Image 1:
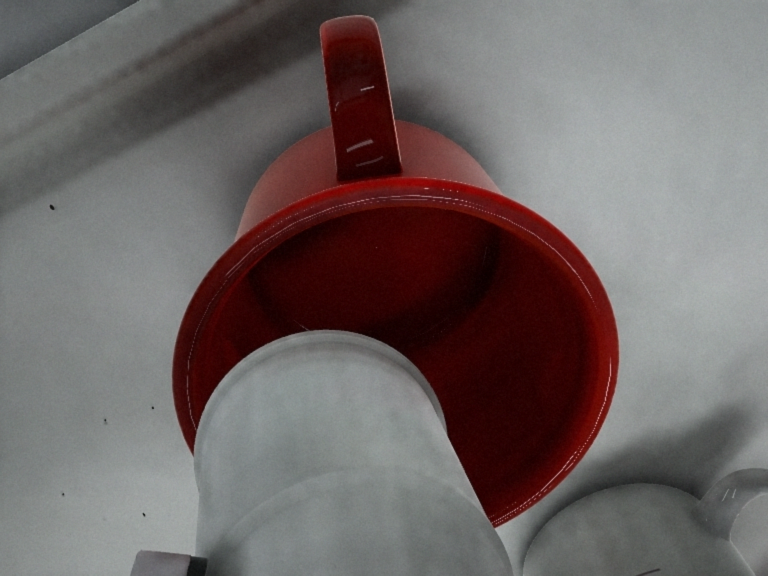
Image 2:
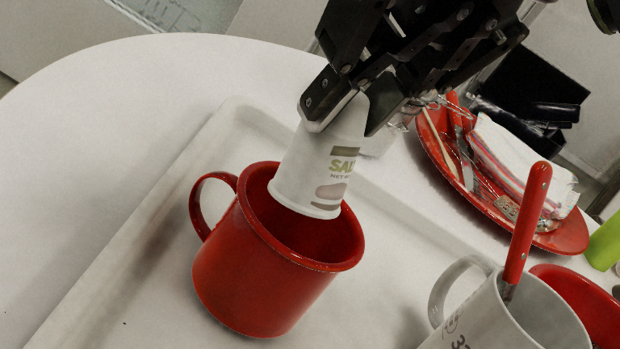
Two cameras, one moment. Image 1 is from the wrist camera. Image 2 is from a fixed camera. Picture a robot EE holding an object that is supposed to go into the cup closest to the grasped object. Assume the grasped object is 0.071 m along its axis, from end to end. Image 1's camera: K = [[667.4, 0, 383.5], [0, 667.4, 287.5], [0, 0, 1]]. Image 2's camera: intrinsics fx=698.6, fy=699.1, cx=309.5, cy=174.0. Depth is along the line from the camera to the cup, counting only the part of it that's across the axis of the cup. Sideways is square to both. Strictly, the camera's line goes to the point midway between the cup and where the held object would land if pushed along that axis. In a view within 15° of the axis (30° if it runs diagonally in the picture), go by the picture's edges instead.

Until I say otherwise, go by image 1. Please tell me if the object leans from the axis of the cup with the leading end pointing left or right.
left
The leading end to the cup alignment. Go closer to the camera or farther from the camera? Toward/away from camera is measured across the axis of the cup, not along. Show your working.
Image 1: leading end at [323, 450], cup at [401, 398]
Image 2: leading end at [303, 199], cup at [305, 212]
Let g be the gap along the axis, d the offset away from image 1's camera, and s the offset to the right in image 1
s ≈ -15.9 mm
In image 1 it looks 6.7 mm out along the axis: 0.58 g + 0.81 d + 0.08 s = 6.7
In image 2 it looks 5.0 mm out along the axis: 0.85 g - 0.13 d + 0.51 s = 5.0
Solving: g = 15.3 mm, d = -1.1 mm
Answer: farther
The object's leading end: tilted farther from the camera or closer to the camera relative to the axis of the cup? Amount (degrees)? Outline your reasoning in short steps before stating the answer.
If it were straight, the object would be seen about 39° from end-on
It's seen about 24° from end-on
Its rear end leans 39 - 24 = 15° closer to the camera, so its leading end points farther from the camera
Answer: 15 degrees farther
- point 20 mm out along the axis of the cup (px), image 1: [413, 463]
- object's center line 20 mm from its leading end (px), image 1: [334, 503]
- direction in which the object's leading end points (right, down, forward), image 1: [-0.17, -0.17, 0.97]
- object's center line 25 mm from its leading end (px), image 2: [318, 162]
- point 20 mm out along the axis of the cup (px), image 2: [322, 189]
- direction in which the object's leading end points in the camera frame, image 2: [-0.36, 0.88, 0.31]
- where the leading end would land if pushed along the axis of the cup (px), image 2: [290, 217]
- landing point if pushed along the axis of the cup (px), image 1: [323, 401]
